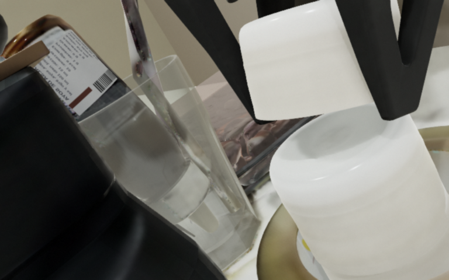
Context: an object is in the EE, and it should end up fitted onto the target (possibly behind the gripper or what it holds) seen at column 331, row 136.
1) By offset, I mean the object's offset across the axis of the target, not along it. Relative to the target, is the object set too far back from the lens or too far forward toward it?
Too far back from the lens, 4 mm.
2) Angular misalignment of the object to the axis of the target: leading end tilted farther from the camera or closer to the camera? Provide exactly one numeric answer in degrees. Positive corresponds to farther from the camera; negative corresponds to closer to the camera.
-12
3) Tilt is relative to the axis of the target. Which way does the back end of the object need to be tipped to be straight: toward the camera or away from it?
The back end needs to be tipped toward the camera.
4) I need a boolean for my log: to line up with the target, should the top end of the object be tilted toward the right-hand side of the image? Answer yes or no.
no
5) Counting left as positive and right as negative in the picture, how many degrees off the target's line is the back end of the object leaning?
-15°
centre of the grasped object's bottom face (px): [330, 99]
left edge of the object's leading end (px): [255, 116]
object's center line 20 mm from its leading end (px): [318, 42]
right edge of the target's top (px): [400, 104]
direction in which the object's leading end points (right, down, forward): [0.24, 0.96, 0.17]
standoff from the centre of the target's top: 11 mm
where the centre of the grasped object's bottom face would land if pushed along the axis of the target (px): [343, 125]
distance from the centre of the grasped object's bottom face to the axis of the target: 7 mm
